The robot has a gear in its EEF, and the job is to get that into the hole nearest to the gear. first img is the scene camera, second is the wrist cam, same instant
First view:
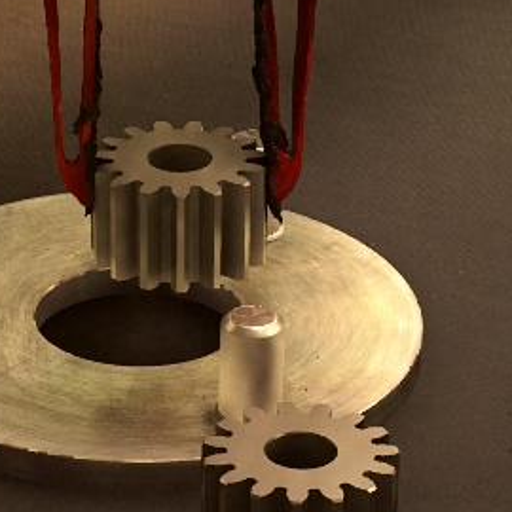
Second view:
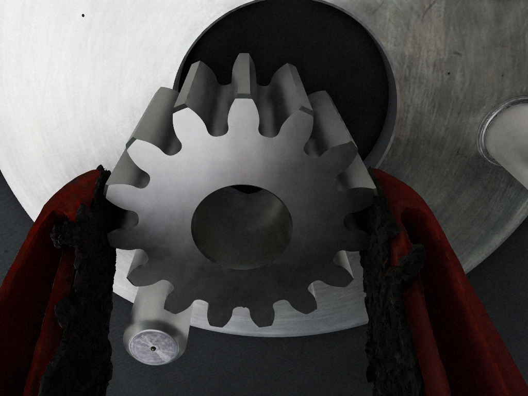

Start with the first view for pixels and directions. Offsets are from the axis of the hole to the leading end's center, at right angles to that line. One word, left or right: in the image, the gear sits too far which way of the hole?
right

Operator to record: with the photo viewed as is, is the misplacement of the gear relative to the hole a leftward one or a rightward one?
Rightward

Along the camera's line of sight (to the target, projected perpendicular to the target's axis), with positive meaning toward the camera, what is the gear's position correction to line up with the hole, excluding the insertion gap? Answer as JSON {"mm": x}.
{"mm": 3.8}

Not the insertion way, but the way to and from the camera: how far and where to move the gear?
3.8 mm closer to the camera

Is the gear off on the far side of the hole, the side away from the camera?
Yes
